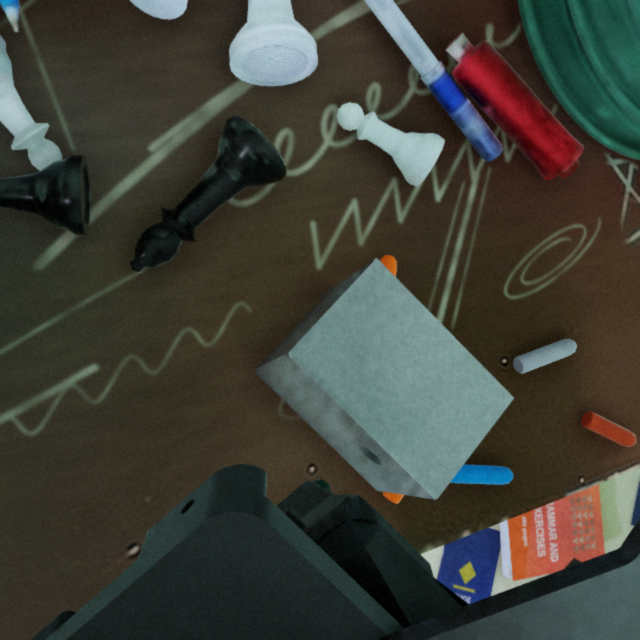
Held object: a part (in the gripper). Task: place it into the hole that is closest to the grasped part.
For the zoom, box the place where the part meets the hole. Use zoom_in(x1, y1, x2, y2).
zoom_in(300, 380, 430, 510)
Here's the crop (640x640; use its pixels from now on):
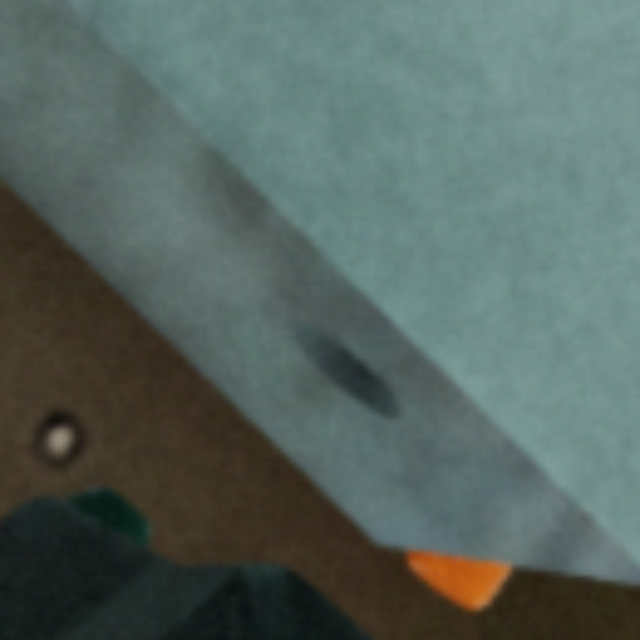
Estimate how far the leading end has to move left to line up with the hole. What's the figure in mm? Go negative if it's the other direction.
-4.8
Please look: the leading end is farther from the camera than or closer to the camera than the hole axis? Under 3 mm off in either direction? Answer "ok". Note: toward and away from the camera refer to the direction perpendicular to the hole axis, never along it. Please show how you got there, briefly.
Leading end at (124, 507), hole at (346, 370)
Gap along the axis ≈ 15.7 mm
Pushed straight in, it lands at (294, 303)
Its miss has a component of 17.4 px closer to the camera
Scale that way ≈ 4.04 px/mm
Offset = 17.4 / 4.04 = 4.3 mm
So: Closer
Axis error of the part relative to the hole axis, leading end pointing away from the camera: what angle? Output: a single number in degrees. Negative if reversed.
3
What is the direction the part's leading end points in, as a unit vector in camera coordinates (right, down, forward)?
[0.61, -0.69, 0.38]
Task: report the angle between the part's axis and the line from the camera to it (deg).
77
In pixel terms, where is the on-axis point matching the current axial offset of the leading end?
(180, 572)
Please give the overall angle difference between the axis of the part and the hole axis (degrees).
4
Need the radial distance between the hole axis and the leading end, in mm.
6.5
